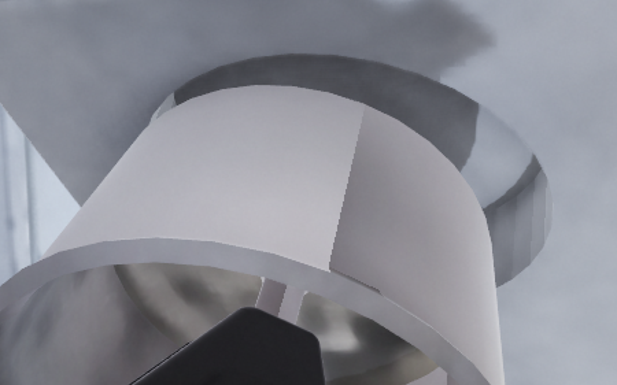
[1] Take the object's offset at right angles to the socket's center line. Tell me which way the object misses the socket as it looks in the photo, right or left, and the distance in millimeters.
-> Left, 4.9 millimeters
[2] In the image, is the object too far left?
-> Yes
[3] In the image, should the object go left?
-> No
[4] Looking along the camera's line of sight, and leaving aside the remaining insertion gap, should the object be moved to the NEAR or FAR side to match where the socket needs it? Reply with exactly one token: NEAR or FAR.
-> NEAR
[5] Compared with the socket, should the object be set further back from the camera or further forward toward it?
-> Further forward
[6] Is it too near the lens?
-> No
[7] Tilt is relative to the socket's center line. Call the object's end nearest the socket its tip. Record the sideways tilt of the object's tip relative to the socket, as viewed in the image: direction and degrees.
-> Right, 2°
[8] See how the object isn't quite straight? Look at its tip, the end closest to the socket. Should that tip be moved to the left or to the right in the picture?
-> Left
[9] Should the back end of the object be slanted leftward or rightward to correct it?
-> It should be slanted rightward.
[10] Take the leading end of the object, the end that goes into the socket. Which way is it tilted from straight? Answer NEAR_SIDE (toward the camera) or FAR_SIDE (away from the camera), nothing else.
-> FAR_SIDE
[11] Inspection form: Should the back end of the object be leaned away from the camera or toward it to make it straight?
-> The back end should be leaned 12° away from the camera.
